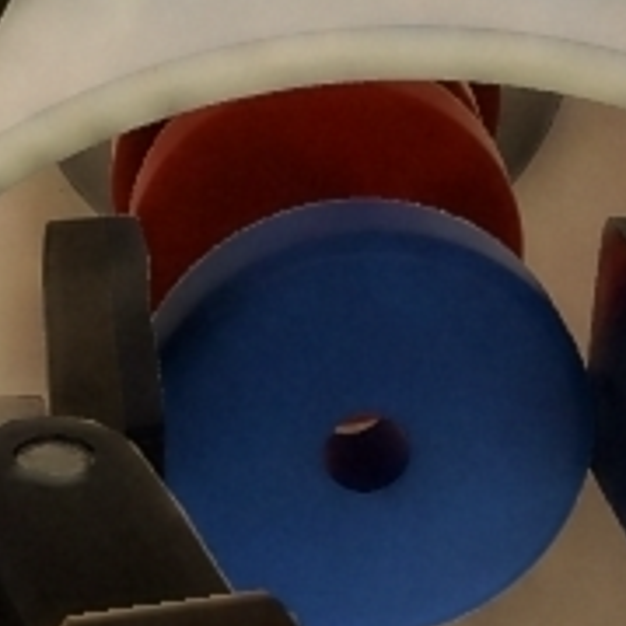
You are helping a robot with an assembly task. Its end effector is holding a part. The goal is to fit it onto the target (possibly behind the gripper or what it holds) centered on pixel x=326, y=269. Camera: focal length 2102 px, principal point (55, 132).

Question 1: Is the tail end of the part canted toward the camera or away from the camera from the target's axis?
toward
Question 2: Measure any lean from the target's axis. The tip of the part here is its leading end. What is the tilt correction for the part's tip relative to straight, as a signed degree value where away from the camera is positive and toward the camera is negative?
-4°
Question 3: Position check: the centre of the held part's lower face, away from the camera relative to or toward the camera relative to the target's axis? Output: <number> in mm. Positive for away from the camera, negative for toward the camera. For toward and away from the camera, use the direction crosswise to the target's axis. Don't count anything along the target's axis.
-0.5
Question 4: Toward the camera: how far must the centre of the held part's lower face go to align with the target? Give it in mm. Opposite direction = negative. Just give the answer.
-0.5
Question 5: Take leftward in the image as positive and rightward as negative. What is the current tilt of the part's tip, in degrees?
5°
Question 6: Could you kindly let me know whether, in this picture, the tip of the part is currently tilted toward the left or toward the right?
The tip is tilted toward the left.
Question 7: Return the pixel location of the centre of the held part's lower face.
(347, 395)
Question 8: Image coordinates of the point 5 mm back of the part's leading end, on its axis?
(357, 424)
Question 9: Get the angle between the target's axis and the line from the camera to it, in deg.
30
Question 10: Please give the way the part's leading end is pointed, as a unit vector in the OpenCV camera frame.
[-0.03, -0.35, 0.94]
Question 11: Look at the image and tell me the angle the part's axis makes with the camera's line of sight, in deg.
29
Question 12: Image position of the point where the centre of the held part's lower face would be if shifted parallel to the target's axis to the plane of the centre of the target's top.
(327, 265)
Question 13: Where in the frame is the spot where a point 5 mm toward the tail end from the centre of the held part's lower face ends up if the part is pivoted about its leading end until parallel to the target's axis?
(352, 429)
